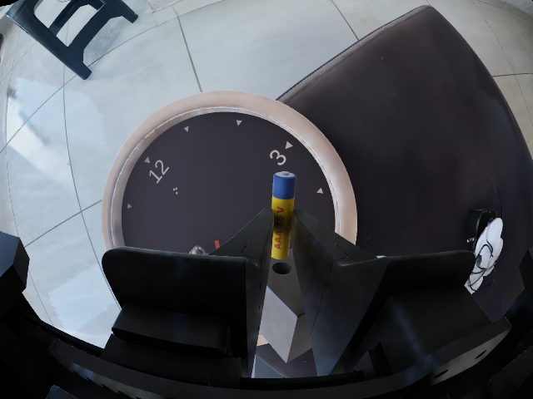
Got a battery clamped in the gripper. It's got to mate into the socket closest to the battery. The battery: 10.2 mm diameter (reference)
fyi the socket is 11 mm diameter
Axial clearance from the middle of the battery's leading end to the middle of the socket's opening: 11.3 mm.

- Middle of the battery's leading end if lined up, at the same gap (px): (283, 251)
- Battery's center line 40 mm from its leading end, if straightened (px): (285, 181)
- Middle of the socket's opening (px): (281, 268)
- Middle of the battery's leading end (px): (278, 254)
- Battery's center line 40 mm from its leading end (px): (284, 181)
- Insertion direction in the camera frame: [-0.05, 0.93, 0.36]
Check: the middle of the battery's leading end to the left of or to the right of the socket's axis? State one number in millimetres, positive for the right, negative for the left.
-2.5
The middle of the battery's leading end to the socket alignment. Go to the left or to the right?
Right
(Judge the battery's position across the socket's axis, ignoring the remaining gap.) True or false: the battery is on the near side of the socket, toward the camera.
True
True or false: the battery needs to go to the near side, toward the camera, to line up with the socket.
False
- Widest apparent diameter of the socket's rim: 20 px
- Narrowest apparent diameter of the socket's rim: 12 px
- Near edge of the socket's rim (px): (281, 274)
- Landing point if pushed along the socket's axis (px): (277, 270)
